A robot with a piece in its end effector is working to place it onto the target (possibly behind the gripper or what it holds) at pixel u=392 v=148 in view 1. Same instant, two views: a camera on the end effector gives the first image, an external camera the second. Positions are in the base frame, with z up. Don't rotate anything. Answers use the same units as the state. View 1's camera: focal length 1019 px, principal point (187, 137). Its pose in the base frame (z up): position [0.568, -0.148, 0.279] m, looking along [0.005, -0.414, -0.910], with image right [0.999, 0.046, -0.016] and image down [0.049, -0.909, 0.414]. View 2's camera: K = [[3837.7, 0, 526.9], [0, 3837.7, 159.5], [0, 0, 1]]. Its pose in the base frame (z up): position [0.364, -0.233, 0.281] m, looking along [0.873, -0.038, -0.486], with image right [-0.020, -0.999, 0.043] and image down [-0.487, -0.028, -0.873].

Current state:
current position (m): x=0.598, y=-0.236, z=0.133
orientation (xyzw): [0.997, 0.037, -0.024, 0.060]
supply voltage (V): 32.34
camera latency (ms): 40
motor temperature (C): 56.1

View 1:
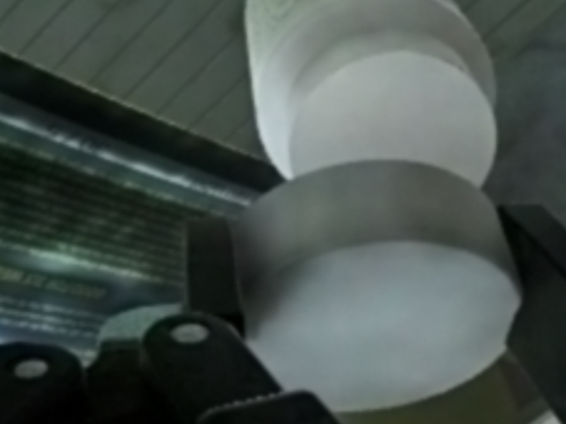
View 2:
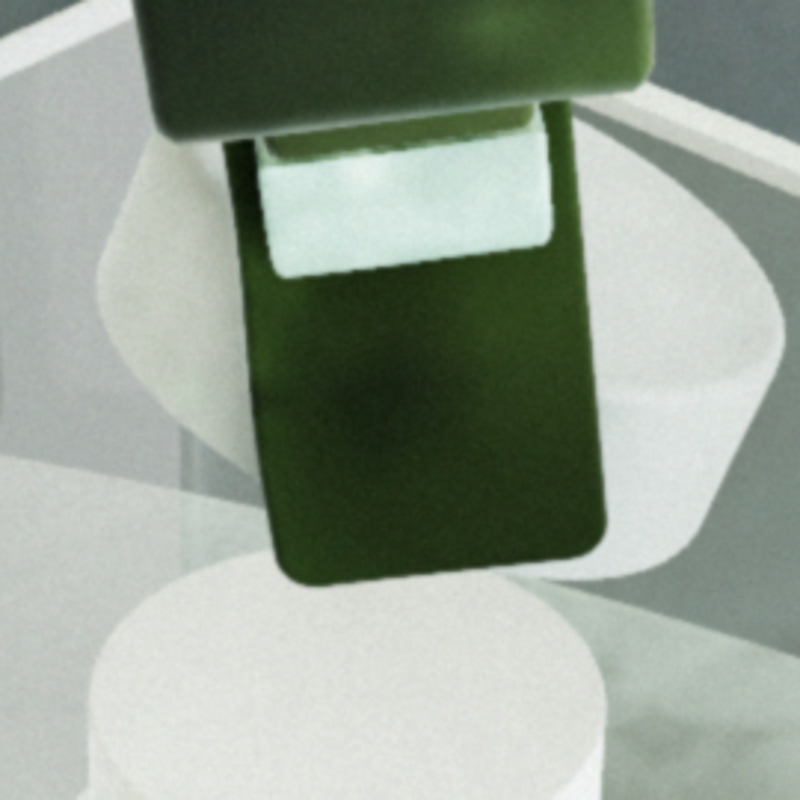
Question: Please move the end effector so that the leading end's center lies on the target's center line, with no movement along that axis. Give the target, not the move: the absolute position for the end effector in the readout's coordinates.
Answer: x=0.609, y=-0.232, z=0.133
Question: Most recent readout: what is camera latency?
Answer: 40 ms
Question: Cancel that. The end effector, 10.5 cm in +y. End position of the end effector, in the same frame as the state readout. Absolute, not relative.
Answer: x=0.598, y=-0.131, z=0.133
